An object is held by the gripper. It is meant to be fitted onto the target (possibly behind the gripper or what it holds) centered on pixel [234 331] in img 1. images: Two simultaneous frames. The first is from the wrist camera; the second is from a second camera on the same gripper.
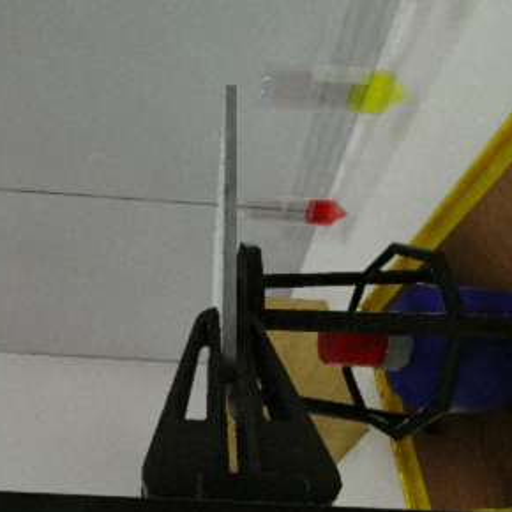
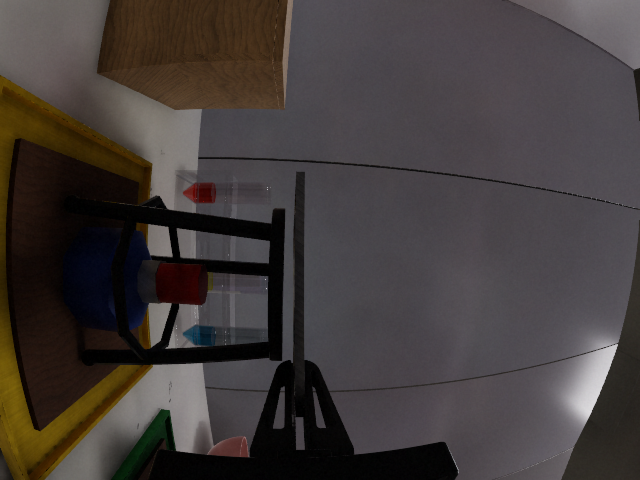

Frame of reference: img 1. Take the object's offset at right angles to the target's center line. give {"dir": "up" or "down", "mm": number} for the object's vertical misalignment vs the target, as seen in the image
{"dir": "up", "mm": 23}
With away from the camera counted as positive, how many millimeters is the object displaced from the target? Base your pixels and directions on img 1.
3 mm
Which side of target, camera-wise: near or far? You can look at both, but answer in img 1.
Far.
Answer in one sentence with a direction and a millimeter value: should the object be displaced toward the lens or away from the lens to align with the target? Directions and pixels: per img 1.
It should be displaced 3 mm toward the lens.
